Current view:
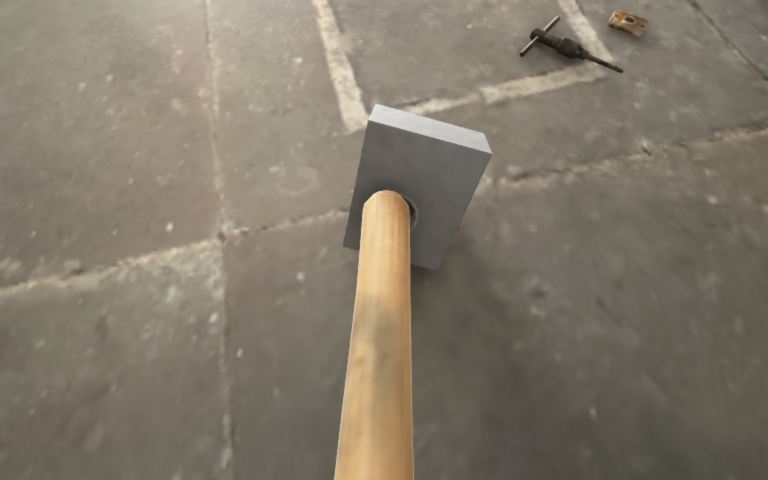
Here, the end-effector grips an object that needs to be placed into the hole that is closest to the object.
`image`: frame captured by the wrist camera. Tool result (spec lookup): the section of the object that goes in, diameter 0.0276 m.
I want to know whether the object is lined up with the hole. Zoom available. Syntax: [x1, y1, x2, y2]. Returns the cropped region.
[230, 110, 460, 340]
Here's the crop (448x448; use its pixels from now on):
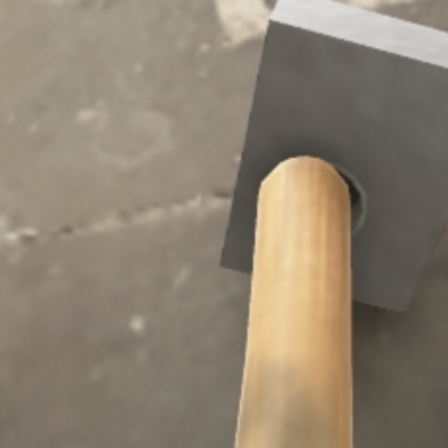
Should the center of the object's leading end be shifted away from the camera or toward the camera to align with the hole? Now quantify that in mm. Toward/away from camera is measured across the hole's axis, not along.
away, 10.4 mm
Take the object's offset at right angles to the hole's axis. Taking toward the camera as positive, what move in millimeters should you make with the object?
-10.4 mm
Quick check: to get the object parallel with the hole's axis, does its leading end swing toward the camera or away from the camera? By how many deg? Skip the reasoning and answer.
away, 10°
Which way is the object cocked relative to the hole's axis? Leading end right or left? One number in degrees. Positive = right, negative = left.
-8
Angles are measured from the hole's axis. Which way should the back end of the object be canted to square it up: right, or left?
It should be canted left.
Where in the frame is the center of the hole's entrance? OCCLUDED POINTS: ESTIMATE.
(313, 206)
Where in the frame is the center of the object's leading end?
(304, 183)
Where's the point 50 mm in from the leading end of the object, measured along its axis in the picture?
(305, 310)
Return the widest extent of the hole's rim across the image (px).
97 px
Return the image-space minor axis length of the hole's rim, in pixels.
81 px
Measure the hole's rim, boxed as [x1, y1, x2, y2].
[265, 163, 361, 245]
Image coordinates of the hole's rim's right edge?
(361, 215)
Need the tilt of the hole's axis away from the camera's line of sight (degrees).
33°
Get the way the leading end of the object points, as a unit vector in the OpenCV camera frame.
[0.00, -0.74, 0.67]
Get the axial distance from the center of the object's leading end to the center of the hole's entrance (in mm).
3.8 mm
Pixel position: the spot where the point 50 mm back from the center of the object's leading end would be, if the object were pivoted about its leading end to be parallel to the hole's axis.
(284, 284)
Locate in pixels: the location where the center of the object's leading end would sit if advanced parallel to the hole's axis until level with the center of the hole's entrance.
(305, 177)
